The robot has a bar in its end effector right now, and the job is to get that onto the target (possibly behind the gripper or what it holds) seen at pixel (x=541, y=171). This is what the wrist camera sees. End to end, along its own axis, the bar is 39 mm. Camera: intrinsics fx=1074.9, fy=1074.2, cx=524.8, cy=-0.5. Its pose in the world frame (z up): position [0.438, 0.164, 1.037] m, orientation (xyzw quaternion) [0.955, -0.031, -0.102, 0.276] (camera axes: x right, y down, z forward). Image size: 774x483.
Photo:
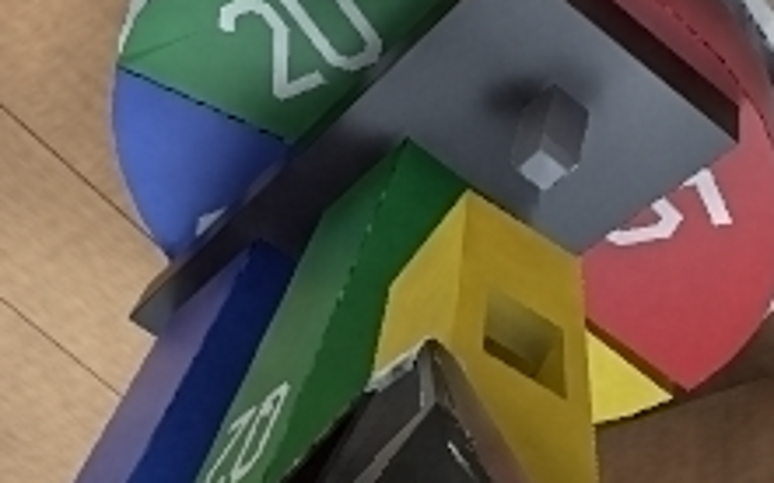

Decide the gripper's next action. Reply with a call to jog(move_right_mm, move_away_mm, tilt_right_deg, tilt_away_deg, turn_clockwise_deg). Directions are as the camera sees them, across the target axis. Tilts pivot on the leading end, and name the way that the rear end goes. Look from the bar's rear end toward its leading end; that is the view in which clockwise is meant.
jog(3.2, 6.6, -7, 15, 5)
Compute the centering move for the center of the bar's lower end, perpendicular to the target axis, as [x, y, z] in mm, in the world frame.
[1.0, -7.3, 0.0]
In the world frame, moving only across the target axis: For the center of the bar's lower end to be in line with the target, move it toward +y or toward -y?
-y
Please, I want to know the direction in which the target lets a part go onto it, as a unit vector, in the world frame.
[0.00, 0.00, -1.00]
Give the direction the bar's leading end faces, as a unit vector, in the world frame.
[-0.20, -0.21, -0.96]
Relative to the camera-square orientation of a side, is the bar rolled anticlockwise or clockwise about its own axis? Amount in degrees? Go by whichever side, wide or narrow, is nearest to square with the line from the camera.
clockwise, 32.0°
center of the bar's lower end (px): (485,272)
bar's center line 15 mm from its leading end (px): (478,369)
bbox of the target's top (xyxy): [509, 145, 574, 196]
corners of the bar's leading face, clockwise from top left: (468,187), (582,259), (501,353), (389,285)
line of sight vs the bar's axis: 33.6°
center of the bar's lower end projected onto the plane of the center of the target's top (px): (526,124)
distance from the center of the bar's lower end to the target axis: 0.7 cm
